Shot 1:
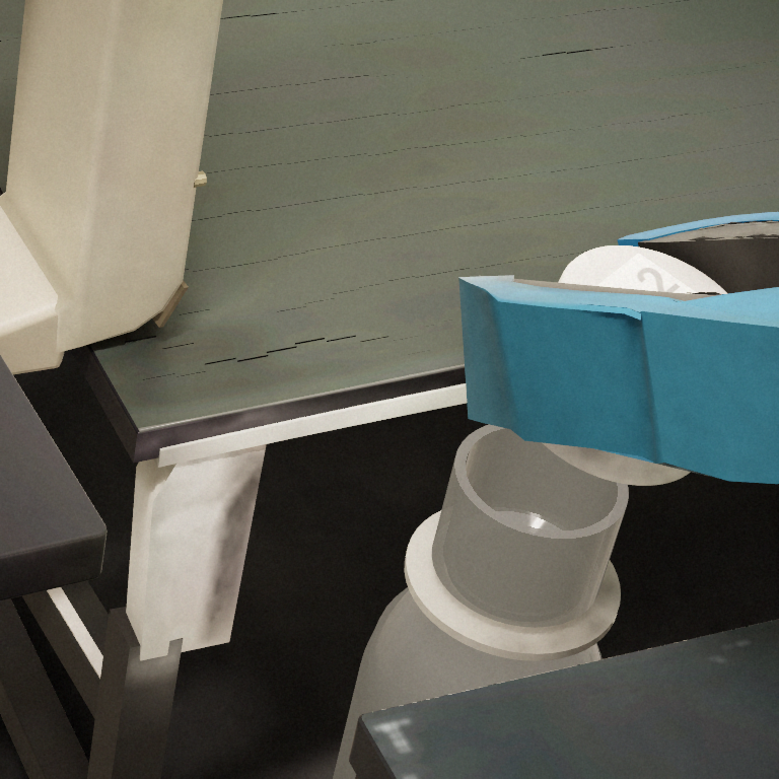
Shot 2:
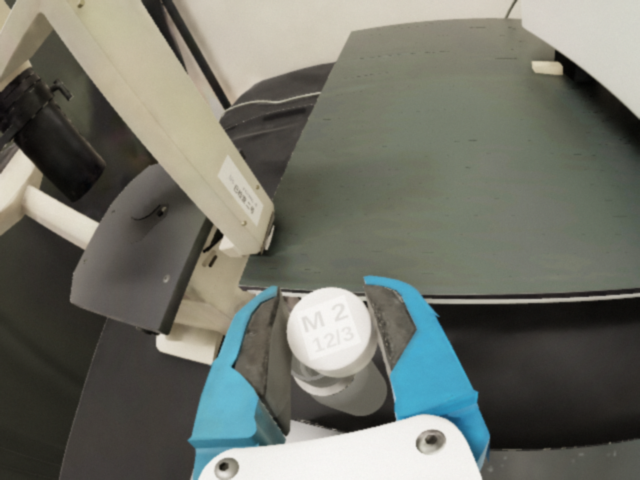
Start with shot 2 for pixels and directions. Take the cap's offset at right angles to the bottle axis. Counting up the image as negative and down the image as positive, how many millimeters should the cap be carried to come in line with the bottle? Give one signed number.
+2.5 mm

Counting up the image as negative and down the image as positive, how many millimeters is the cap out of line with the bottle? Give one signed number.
-2.5 mm

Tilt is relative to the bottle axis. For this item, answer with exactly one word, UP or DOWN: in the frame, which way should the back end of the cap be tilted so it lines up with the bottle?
UP

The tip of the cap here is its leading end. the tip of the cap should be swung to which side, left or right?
right

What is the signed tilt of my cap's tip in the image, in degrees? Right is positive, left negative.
-3.5°

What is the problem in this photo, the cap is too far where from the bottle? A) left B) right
B

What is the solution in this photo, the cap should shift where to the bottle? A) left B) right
A

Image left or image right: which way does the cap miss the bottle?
Image right
